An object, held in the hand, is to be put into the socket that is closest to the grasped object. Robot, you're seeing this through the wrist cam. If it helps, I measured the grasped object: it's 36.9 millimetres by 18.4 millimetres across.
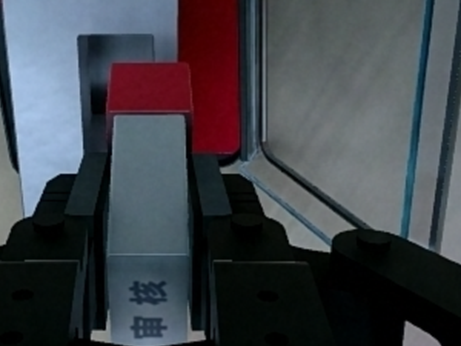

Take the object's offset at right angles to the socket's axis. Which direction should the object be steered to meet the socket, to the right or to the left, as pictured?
It should be steered to the left.
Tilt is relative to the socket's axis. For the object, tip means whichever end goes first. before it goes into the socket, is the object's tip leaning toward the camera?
yes
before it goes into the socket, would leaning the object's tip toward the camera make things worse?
yes
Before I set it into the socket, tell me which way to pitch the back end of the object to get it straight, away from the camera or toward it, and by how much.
Toward the camera by 6°
